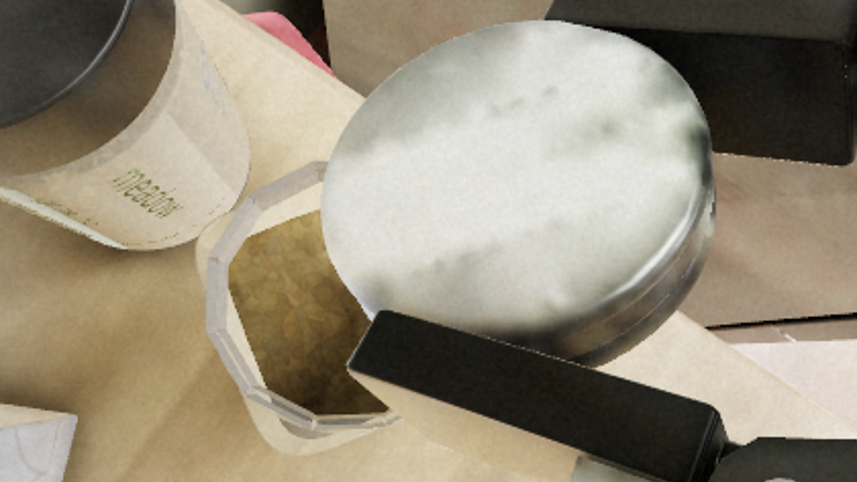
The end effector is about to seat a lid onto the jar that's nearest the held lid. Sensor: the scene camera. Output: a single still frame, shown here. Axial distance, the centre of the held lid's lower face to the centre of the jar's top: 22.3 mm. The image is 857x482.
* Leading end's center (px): [529, 215]
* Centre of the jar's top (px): [350, 291]
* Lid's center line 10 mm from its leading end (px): [511, 164]
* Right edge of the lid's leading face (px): [713, 182]
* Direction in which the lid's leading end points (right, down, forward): [0.16, 0.51, 0.84]
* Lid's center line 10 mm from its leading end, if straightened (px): [546, 199]
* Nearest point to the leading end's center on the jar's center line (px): [345, 276]
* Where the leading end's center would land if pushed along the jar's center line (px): [501, 241]
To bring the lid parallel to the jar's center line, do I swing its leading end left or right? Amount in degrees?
Left, 21°
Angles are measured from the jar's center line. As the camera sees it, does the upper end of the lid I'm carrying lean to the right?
No
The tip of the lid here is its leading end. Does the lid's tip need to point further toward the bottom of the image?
No
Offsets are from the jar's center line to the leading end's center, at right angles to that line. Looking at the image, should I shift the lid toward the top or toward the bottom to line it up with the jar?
Shift it toward the bottom of the image.
